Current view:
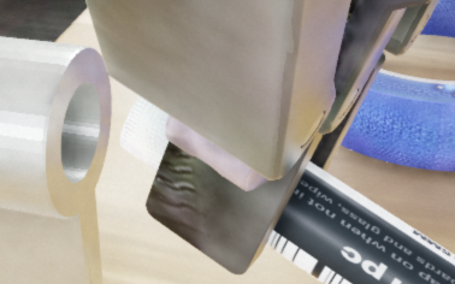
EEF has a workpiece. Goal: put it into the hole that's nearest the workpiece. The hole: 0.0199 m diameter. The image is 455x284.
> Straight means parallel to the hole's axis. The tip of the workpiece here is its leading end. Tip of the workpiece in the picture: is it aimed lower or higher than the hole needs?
higher
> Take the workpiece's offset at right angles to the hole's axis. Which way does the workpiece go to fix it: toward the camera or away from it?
Toward the camera, 4 mm.
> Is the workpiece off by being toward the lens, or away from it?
Away from the lens, 4 mm.
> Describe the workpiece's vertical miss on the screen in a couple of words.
Too far up
